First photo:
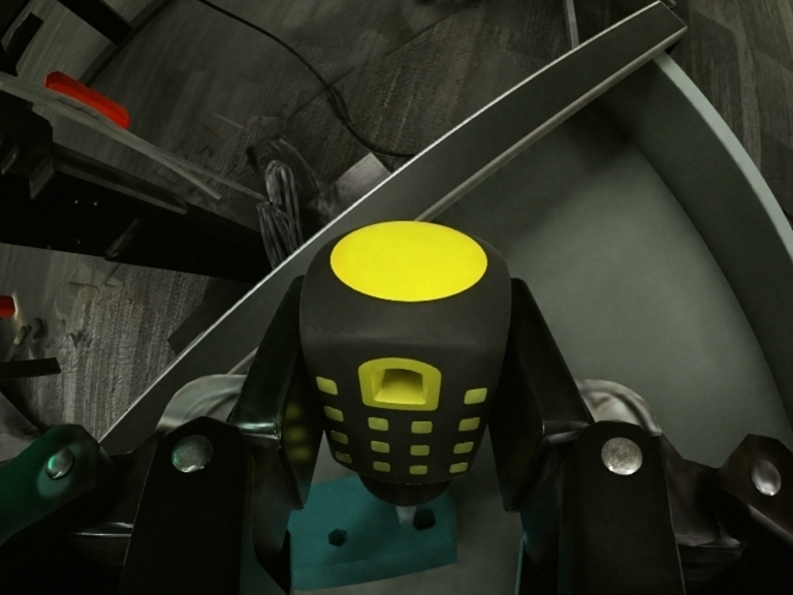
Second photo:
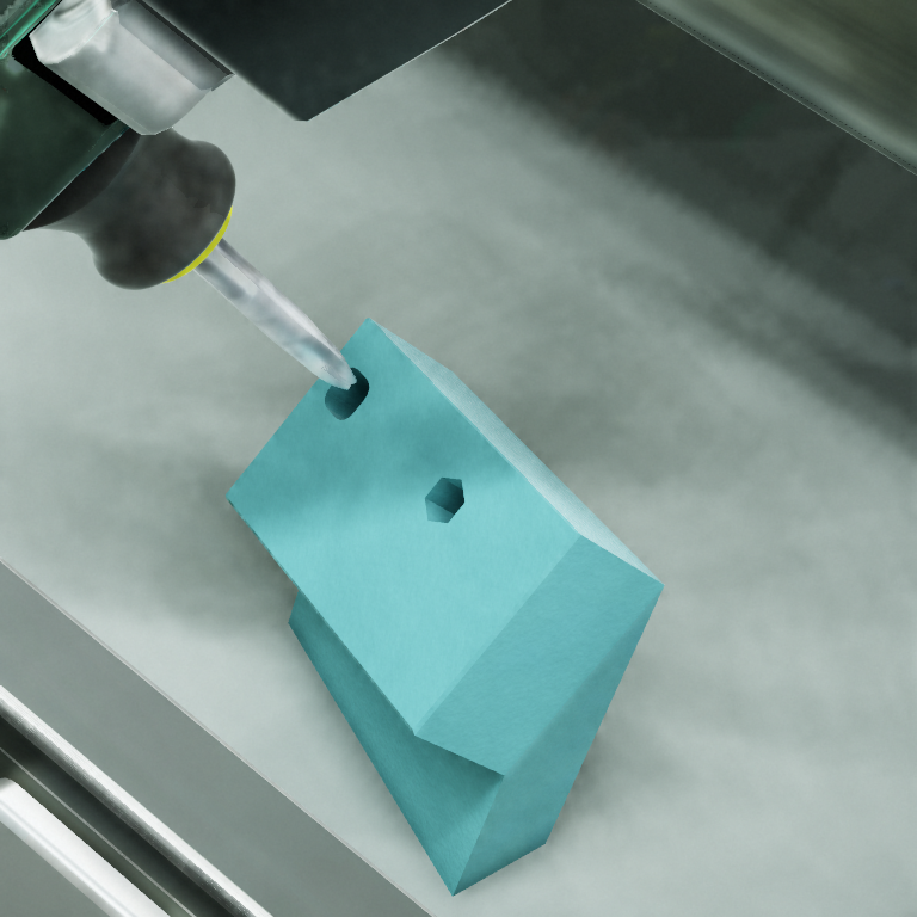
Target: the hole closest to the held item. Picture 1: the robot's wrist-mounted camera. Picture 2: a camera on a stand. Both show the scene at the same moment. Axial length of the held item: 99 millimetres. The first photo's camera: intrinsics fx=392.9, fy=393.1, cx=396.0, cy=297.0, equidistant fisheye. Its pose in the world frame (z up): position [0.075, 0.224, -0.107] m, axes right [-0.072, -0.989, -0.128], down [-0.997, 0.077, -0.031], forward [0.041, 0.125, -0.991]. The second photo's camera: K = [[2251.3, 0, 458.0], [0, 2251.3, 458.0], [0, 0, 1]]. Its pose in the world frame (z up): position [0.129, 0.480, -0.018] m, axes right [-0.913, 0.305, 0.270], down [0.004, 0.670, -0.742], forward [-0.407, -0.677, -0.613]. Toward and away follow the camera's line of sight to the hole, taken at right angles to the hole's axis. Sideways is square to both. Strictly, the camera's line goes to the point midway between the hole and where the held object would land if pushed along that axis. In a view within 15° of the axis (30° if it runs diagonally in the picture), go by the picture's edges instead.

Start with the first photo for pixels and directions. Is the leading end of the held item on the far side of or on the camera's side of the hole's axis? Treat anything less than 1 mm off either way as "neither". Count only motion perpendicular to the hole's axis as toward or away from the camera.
camera's side

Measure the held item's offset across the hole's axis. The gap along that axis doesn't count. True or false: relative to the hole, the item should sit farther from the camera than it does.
True

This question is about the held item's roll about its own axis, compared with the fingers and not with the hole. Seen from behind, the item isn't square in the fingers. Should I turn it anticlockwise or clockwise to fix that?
clockwise

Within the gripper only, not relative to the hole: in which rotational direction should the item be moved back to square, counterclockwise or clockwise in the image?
Clockwise

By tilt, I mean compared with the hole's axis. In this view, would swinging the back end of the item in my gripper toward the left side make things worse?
No

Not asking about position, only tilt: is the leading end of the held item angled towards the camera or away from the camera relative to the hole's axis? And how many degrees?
away, 9°
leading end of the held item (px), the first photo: (405, 522)
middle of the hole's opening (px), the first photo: (423, 519)
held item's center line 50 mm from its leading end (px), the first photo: (406, 443)
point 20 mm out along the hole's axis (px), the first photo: (413, 490)
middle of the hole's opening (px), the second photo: (346, 393)
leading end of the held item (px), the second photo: (350, 382)
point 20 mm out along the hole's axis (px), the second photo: (260, 341)
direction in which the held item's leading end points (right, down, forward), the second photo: [0.58, 0.54, 0.61]
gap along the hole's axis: 6.1 mm
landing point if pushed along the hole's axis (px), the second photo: (375, 398)
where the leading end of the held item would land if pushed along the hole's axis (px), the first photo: (408, 530)
